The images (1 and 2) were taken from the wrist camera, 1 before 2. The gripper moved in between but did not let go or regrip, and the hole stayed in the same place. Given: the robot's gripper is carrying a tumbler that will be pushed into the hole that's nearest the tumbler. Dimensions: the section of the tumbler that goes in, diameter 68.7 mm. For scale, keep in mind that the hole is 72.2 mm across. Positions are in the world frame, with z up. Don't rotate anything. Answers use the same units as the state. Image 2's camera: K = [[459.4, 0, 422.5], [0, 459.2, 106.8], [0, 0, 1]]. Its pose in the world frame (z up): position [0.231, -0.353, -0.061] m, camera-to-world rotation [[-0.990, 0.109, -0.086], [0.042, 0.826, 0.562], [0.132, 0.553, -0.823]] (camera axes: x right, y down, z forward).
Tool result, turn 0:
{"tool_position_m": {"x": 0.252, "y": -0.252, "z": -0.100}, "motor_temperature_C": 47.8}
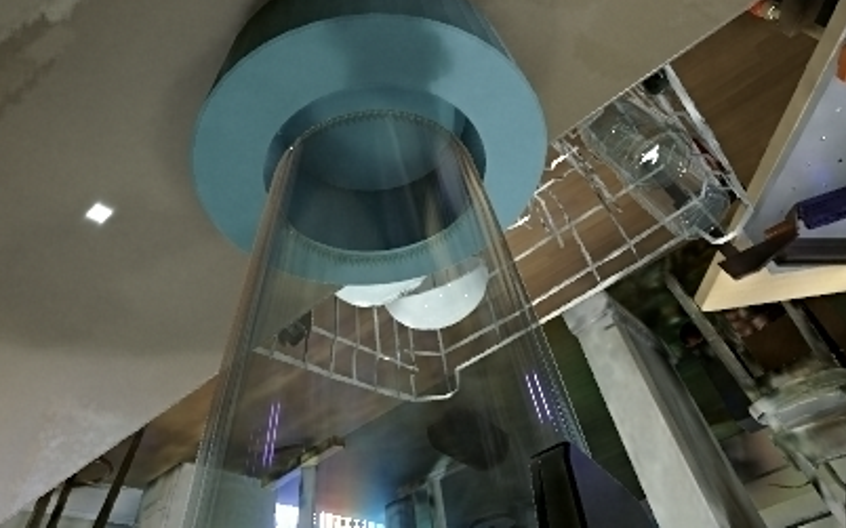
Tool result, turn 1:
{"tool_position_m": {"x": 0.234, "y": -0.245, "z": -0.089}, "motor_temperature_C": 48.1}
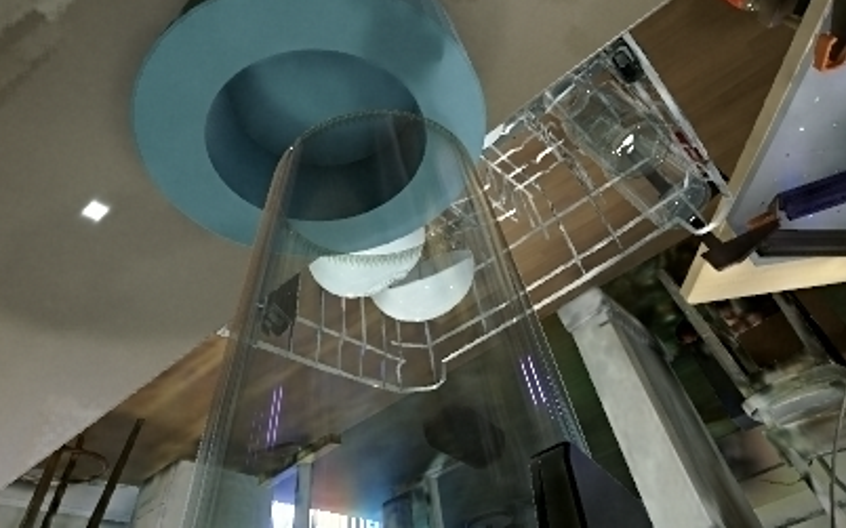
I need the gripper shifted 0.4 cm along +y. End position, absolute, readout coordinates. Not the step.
{"x": 0.234, "y": -0.241, "z": -0.089}
